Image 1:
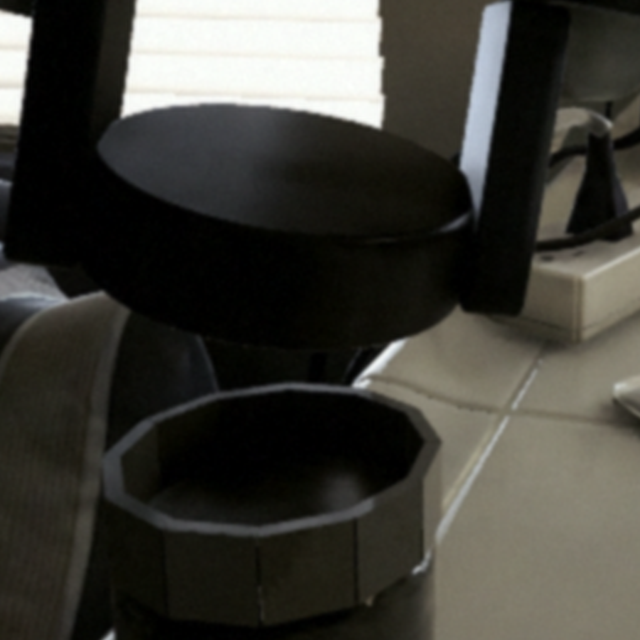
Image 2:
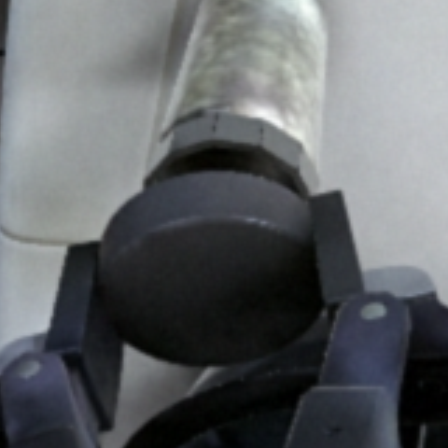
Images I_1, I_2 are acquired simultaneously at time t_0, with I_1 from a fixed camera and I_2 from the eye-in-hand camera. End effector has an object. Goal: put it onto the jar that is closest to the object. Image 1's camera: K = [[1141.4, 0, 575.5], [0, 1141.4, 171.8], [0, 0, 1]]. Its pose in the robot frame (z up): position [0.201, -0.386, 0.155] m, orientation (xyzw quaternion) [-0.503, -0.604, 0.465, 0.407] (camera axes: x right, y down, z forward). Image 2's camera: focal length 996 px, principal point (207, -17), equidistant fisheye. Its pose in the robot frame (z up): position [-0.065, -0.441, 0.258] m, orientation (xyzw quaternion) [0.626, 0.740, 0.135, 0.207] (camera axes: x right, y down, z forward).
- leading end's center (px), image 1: (278, 261)
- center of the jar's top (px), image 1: (275, 447)
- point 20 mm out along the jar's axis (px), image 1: (269, 290)
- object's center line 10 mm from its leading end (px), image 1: (290, 185)
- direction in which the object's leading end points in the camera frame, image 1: [-0.22, 0.93, 0.30]
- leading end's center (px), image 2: (211, 252)
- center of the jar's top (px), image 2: (227, 211)
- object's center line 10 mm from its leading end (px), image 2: (214, 289)
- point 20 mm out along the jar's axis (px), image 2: (215, 272)
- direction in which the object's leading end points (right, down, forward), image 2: [-0.06, -0.52, 0.85]
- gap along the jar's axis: 21 mm
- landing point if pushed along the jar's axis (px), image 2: (224, 187)
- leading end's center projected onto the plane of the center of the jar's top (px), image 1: (285, 421)
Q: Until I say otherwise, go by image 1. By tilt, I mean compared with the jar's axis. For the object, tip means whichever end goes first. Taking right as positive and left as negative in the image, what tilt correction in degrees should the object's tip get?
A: 10°
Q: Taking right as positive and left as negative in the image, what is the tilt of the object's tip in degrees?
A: -10°
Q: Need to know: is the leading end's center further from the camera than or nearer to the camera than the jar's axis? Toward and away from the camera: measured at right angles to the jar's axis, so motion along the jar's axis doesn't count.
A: further
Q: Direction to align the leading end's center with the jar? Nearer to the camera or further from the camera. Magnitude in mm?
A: nearer, 7 mm
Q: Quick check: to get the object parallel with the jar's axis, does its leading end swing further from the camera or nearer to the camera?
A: nearer
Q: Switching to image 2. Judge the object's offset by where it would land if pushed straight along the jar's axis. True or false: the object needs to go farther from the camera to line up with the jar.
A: True
